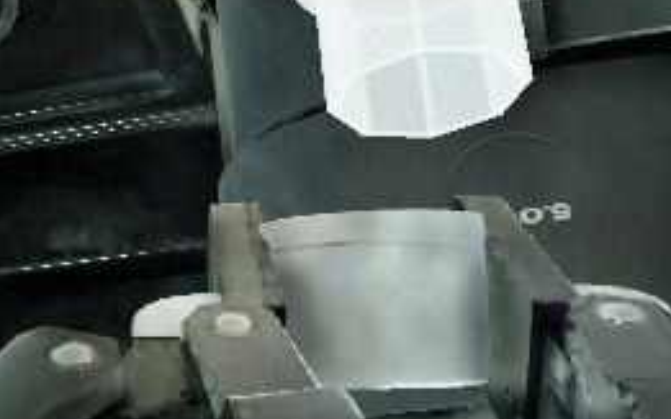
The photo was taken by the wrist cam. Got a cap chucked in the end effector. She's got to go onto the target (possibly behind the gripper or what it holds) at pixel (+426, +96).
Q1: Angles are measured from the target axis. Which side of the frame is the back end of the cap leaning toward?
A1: Left

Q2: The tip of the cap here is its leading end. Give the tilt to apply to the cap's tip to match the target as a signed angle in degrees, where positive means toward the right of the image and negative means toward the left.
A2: -4°

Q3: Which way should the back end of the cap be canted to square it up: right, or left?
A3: It should be canted right.

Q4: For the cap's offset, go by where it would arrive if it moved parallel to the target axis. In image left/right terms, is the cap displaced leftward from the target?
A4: Yes

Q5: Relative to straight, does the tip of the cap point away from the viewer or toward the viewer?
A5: toward

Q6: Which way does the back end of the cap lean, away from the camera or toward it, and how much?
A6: Away from the camera, 14 degrees.

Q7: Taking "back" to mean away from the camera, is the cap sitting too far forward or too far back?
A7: too far back

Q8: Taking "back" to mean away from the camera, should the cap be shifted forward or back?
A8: forward
